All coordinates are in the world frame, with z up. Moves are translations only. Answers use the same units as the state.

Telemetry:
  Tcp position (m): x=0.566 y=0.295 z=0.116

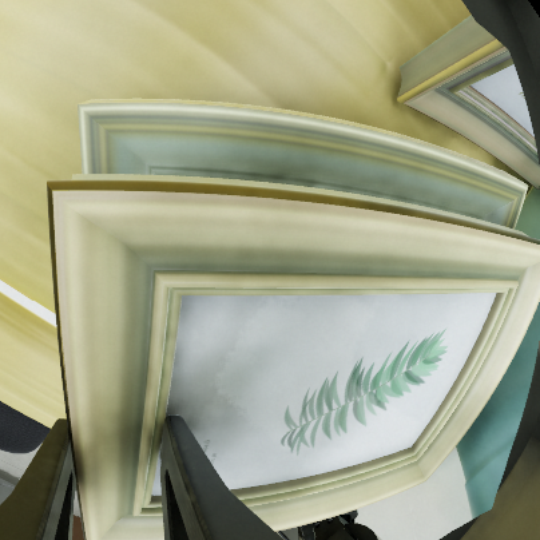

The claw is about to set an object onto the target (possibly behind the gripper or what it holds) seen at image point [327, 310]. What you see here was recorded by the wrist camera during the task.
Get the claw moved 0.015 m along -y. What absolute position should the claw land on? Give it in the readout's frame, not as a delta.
x=0.566 y=0.280 z=0.116
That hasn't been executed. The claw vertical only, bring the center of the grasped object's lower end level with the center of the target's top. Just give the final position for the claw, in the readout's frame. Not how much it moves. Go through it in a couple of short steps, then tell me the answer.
Now at x=0.566 y=0.295 z=0.116
Move by x=0.000 y=0.000 z=-0.029
x: 0.566 + 0.000 = 0.566
y: 0.295 + 0.000 = 0.295
z: 0.116 - 0.029 = 0.087
Answer: x=0.566 y=0.295 z=0.087
